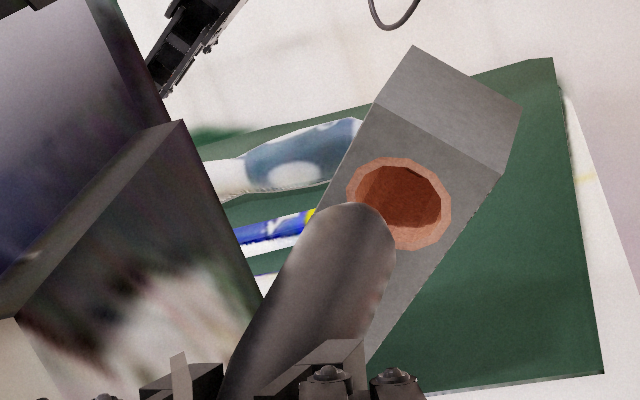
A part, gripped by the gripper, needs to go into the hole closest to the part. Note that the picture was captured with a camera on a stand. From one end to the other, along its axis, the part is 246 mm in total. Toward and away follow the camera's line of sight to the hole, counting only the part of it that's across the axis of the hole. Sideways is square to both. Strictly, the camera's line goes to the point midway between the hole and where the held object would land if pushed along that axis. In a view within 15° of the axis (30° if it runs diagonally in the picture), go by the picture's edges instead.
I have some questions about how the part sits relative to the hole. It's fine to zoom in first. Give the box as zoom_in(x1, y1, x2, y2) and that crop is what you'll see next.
zoom_in(180, 20, 530, 370)
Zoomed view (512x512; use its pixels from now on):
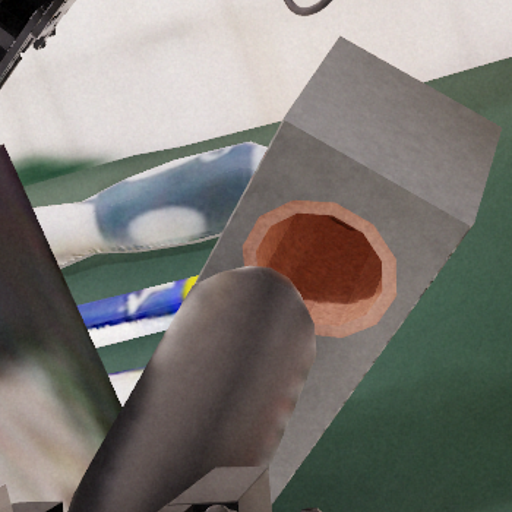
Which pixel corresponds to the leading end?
[263, 299]
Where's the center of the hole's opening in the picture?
[318, 270]
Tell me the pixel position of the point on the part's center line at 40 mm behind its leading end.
[187, 453]
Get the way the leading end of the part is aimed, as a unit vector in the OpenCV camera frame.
[0.31, -0.53, 0.79]
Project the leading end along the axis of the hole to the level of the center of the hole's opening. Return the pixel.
[294, 243]
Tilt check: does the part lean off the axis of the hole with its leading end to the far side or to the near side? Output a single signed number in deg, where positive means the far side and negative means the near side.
-1
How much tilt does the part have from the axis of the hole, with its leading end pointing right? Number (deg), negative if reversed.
-2
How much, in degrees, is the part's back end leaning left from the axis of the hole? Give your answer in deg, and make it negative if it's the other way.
-2
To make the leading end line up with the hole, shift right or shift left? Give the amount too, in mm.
right, 6 mm
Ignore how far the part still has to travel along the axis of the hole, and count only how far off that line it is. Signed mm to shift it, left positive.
-6 mm
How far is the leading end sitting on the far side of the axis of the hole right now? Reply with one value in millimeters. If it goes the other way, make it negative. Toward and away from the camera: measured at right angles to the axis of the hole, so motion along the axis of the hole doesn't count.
-3
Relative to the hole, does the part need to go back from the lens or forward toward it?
Back from the lens, 3 mm.
